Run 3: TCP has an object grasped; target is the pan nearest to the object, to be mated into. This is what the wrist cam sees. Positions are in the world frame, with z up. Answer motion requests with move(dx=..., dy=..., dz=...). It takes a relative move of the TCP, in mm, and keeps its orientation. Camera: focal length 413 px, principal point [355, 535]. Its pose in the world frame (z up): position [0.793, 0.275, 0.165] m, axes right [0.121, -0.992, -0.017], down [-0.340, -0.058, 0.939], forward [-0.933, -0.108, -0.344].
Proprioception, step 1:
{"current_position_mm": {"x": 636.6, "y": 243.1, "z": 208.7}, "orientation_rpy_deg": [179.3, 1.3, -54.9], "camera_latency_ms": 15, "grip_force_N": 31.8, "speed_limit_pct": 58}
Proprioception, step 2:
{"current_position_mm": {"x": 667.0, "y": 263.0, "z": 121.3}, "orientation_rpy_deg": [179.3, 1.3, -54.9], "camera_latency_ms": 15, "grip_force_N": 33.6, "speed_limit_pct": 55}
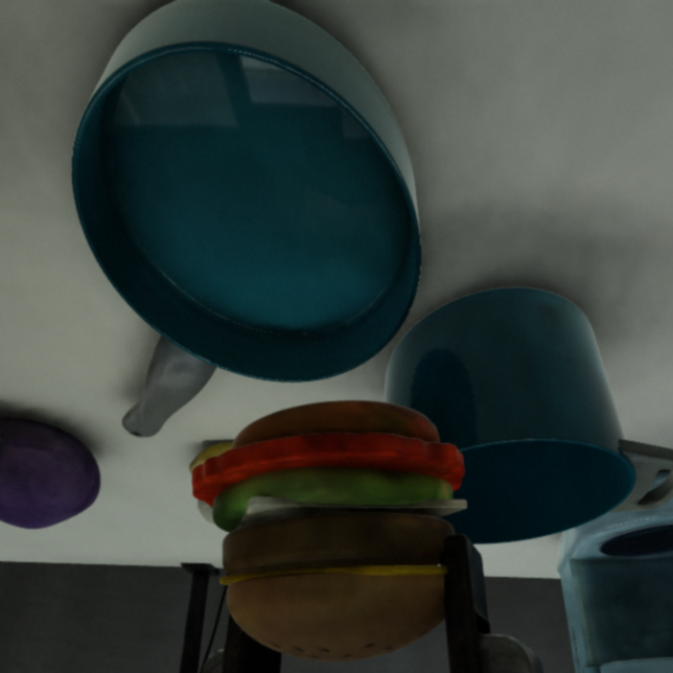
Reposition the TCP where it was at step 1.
move(dx=-30.4, dy=-19.9, dz=87.4)

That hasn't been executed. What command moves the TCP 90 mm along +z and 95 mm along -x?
move(dx=-95.0, dy=0.0, dz=90.0)

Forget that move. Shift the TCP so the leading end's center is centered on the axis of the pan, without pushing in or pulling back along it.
move(dx=3.3, dy=29.4, dz=0.0)

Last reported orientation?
[179.3, 1.3, -54.9]
